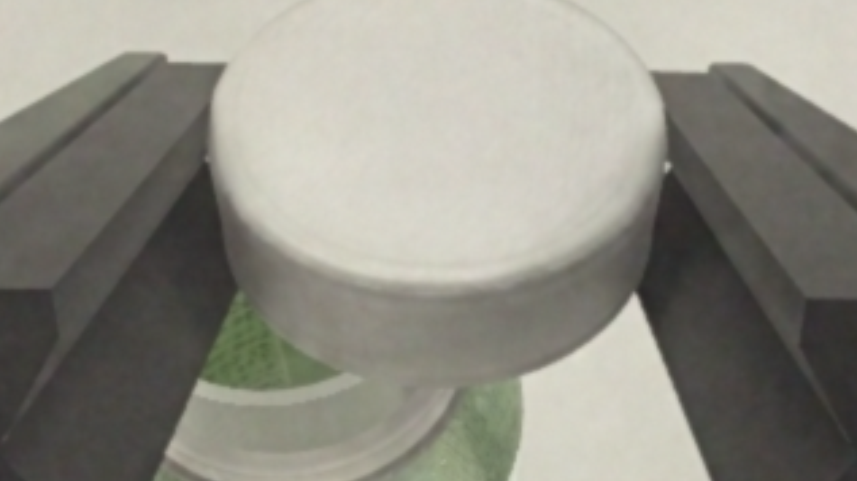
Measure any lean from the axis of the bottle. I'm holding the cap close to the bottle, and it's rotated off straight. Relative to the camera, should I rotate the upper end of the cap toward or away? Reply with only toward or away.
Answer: toward

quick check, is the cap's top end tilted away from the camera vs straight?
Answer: yes

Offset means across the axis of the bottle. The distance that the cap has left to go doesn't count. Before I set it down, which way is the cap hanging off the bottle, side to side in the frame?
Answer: Right

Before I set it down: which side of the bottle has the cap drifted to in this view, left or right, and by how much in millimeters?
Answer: Right, 16 millimeters

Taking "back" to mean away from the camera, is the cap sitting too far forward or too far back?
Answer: too far forward

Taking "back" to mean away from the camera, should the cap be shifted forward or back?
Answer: back

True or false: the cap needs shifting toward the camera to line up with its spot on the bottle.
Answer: False
